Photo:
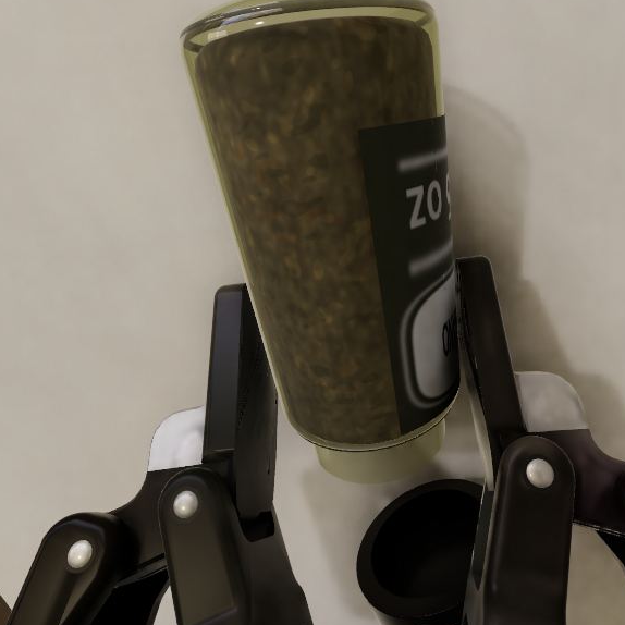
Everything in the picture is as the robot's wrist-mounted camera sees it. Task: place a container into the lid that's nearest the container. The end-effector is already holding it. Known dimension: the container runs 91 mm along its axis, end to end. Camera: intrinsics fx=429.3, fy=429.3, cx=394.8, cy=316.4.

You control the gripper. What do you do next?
Swing the container's tail end 13° left and 13° away from the camera, pivoting on its leading end. Move the container 3.3 mm toward the camera. Then slide it straight in.
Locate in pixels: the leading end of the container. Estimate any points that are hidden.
[379, 431]
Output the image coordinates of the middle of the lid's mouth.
[429, 536]
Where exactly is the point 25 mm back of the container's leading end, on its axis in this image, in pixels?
[365, 350]
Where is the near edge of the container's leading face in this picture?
[398, 479]
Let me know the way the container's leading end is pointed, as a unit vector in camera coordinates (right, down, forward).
[0.12, 0.89, 0.44]
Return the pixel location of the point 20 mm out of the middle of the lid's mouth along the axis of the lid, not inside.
[401, 481]
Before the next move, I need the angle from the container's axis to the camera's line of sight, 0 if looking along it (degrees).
49
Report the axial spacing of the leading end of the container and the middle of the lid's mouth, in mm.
34.2
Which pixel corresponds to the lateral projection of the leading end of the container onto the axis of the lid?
[380, 438]
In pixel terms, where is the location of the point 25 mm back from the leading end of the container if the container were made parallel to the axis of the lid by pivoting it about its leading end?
[339, 350]
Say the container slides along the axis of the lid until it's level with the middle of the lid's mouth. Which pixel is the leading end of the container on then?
[426, 528]
